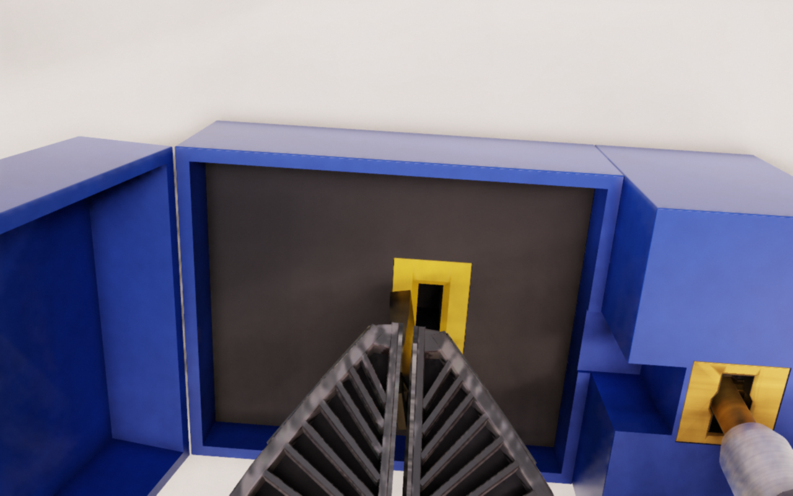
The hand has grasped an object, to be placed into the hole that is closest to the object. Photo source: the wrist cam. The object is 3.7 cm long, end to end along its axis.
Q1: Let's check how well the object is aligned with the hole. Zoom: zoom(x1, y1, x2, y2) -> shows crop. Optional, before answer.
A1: zoom(250, 210, 510, 470)
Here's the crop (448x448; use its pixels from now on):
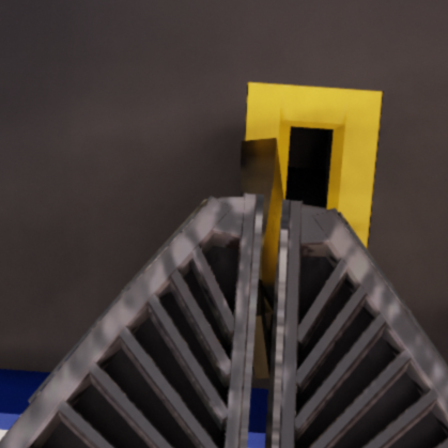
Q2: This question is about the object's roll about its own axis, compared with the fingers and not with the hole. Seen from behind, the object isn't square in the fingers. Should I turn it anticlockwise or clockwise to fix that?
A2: clockwise
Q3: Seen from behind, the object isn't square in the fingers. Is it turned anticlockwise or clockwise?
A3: anticlockwise
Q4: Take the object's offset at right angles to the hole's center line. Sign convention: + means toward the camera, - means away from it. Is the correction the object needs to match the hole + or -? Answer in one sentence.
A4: The correction is -.
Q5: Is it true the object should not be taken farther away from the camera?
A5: No
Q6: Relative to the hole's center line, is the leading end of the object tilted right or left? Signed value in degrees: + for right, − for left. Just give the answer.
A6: -1
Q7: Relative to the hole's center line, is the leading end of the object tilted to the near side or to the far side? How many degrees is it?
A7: 0°
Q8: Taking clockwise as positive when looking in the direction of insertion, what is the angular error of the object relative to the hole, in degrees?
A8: -10°
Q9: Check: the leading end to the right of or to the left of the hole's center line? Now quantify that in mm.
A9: left, 6 mm
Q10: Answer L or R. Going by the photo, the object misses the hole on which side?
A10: L
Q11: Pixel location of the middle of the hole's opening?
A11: (308, 175)
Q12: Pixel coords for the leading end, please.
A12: (264, 180)
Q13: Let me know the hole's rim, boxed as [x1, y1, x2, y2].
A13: [276, 123, 341, 225]
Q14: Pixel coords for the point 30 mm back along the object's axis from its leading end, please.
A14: (259, 307)
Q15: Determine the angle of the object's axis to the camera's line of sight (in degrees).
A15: 25°
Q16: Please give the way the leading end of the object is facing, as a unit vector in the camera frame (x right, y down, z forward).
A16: [0.02, -0.34, 0.94]
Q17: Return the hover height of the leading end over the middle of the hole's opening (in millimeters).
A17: 13 mm
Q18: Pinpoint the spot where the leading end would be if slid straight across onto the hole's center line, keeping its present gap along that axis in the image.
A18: (307, 218)
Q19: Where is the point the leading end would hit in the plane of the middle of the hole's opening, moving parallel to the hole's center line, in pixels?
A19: (267, 140)
